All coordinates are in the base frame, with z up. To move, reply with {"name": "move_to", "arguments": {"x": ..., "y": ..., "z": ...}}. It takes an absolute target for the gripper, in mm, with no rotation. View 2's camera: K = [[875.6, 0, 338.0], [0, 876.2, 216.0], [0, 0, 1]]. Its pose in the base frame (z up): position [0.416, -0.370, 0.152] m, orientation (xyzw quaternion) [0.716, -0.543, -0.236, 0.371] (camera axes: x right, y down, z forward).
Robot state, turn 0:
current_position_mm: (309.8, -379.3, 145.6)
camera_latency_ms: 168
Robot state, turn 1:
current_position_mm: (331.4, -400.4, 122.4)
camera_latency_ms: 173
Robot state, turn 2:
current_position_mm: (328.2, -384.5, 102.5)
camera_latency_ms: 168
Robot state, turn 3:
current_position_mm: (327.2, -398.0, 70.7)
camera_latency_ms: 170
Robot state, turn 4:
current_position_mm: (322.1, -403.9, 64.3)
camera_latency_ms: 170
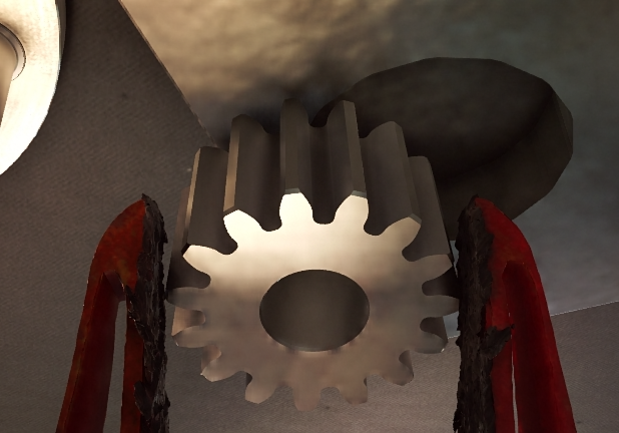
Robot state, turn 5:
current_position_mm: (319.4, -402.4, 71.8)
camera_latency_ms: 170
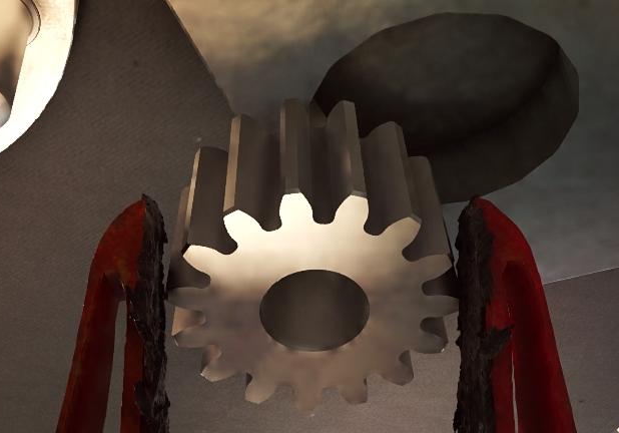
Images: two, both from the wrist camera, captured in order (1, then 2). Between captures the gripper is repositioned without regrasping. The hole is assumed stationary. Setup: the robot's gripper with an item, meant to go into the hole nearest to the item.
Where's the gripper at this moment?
(319.4, -402.4, 71.8)
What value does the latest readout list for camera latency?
170 ms
